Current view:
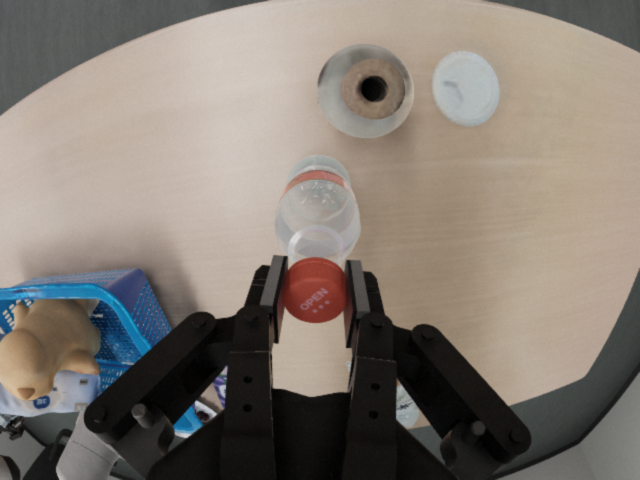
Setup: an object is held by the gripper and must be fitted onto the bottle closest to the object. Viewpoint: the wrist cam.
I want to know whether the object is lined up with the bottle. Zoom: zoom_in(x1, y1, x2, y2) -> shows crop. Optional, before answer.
zoom_in(260, 180, 390, 310)
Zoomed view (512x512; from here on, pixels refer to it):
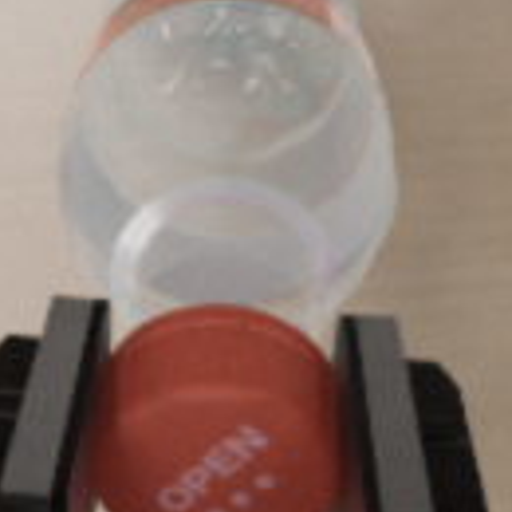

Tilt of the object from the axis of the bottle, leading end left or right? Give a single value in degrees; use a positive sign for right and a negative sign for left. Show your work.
Leading end at (219, 400)
10 mm back along its center line: (216, 455)
If it were straight, that would be at (217, 449)
The difference has a component of 1.3 px left
At about 8.74 px/mm, that's 1.3 / 8.74 = 0.1 mm
Its tail end leans asin(0.1 / 10) = 1° that way, so its leading end points right
Answer: 1

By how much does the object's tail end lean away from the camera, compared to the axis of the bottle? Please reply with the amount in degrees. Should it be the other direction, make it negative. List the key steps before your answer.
Leading end at (219, 400)
10 mm back along its center line: (216, 455)
If it were straight, that would be at (217, 449)
The difference has a component of 7.1 px away from the camera
At about 6.95 px/mm, that's 7.1 / 6.95 = 1.0 mm
Its tail end leans asin(1.0 / 10) = 6° that way, so its leading end points toward the camera
Answer: 6

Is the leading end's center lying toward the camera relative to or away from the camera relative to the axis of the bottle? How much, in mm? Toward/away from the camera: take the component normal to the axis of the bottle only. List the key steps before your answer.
Leading end at (219, 400), bottle at (223, 285)
Gap along the axis ≈ 25.4 mm
Pushed straight on, it lands at (222, 297)
Its miss has a component of 11.9 px away from the camera
Scale that way ≈ 6.27 px/mm
Offset = 11.9 / 6.27 = 1.9 mm
Answer: Away, 1.9 mm
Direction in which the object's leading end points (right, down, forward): [0.02, -0.53, 0.85]
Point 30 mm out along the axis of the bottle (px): (220, 408)
